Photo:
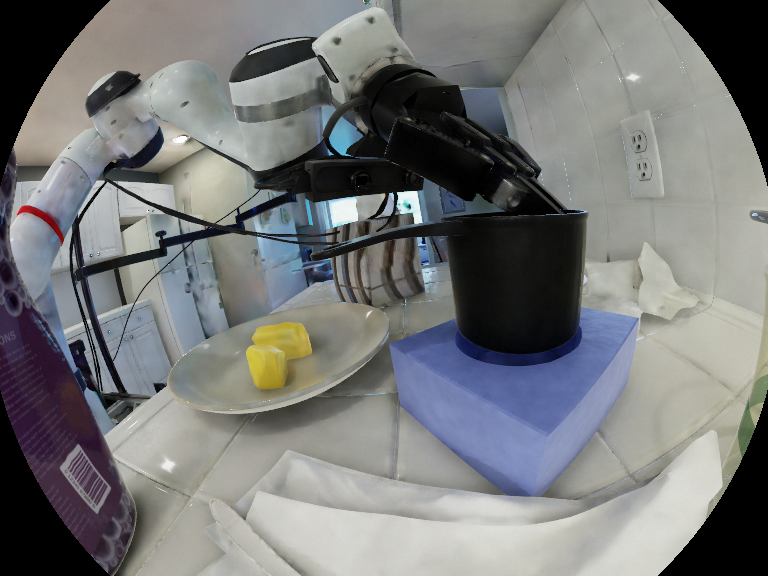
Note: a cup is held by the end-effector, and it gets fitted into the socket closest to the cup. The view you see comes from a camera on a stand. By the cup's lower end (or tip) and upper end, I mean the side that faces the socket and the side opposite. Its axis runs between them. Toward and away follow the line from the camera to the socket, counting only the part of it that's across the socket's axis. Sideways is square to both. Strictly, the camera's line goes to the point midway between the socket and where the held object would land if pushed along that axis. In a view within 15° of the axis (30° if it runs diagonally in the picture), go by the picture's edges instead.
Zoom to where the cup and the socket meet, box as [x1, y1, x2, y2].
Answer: [420, 200, 650, 430]
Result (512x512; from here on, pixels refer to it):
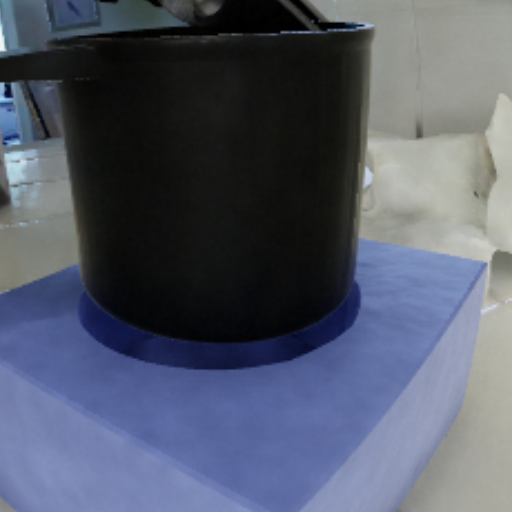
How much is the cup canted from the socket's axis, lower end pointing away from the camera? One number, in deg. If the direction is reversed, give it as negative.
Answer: 0.8
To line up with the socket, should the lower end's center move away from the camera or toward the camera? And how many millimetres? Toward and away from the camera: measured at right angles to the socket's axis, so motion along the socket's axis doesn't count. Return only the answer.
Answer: toward, 0.5 mm
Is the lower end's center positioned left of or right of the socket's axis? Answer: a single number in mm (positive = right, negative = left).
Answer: -0.7
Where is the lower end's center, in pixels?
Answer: (218, 282)
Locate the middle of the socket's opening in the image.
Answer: (220, 294)
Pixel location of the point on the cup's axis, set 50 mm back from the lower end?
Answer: (215, 79)
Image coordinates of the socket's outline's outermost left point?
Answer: (80, 296)
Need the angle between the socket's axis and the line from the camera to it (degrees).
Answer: 65.7 deg
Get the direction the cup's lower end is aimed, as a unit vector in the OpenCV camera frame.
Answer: [0.14, 0.96, 0.24]
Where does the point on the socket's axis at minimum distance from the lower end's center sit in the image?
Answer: (220, 282)
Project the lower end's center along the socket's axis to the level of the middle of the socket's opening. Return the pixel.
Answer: (218, 293)
